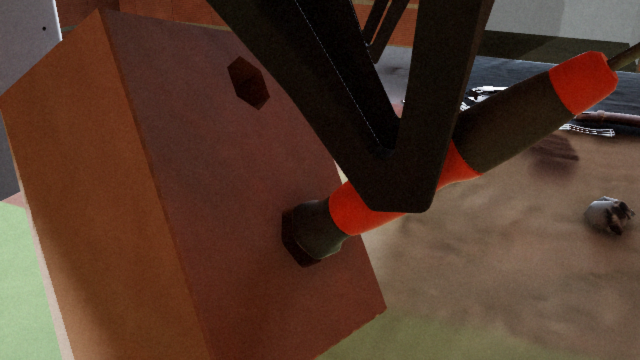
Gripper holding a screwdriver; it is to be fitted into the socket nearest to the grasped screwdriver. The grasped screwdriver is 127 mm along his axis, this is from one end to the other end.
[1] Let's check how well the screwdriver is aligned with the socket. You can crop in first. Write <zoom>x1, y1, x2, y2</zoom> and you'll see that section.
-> <zoom>240, 30, 540, 330</zoom>
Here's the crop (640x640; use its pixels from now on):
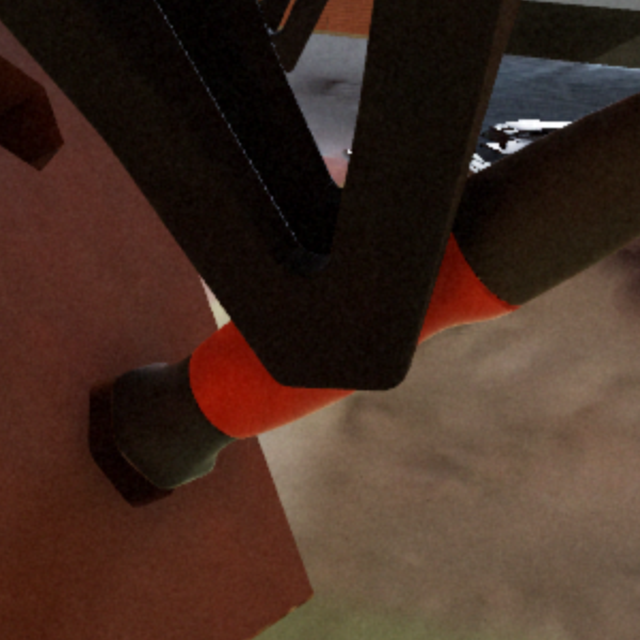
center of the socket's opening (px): (133, 439)
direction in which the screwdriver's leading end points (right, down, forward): [-0.68, 0.43, 0.59]
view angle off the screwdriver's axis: 50°
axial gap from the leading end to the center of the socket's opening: 2 mm
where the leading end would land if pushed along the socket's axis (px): (134, 439)
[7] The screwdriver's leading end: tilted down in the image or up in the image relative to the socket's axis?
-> down
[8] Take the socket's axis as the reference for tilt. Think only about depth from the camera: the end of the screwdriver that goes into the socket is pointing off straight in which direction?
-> Away from the camera
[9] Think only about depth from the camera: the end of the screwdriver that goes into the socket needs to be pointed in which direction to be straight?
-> Toward the camera
